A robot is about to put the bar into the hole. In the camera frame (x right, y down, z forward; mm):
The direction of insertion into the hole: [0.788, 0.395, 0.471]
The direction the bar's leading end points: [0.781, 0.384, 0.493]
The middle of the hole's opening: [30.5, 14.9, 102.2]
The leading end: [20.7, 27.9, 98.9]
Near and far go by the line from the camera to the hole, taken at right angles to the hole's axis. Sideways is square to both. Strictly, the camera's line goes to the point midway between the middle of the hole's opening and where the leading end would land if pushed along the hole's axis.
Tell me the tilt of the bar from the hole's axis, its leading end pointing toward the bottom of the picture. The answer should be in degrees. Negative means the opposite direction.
-1
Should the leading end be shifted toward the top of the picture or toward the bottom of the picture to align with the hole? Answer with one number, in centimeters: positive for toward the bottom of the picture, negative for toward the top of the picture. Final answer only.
-1.61
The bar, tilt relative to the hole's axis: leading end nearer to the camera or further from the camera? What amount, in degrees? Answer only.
1° further
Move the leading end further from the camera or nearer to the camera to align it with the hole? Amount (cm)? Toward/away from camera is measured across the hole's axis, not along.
0.01 cm nearer
